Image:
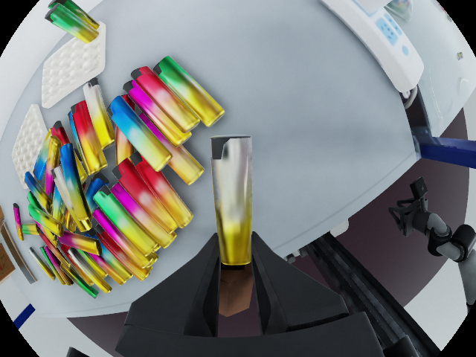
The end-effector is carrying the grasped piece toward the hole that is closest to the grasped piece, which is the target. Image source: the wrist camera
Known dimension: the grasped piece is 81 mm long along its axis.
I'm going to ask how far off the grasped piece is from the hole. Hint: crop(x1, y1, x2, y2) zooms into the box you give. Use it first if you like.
crop(160, 150, 310, 300)
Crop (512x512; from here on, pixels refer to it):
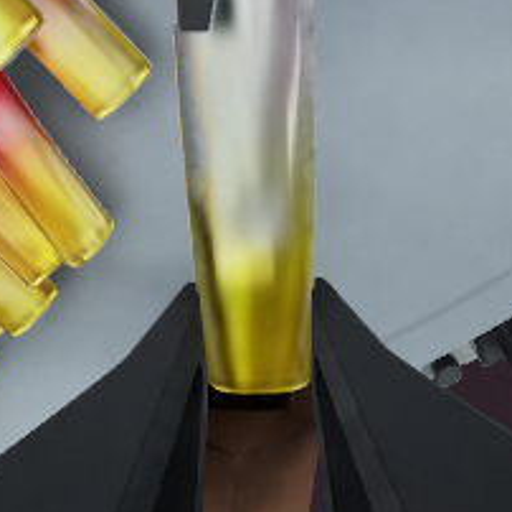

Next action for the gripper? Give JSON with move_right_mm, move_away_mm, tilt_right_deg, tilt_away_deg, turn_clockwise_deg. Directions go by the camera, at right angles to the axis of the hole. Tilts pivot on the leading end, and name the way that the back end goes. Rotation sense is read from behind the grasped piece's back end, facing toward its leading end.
{"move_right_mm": -4.5, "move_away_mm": -0.4, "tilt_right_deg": 5, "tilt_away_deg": 8, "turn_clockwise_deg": 0}

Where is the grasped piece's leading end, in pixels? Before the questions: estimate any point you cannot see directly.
(260, 378)

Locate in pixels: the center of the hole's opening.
(236, 391)

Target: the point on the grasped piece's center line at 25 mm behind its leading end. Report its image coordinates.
(254, 277)

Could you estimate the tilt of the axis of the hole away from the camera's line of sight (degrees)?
52 deg

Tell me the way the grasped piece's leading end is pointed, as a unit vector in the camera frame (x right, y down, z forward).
[0.03, 0.95, 0.32]

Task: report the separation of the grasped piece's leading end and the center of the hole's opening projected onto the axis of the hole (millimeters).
3 mm

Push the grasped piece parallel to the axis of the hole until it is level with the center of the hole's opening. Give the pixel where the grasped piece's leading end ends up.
(259, 391)
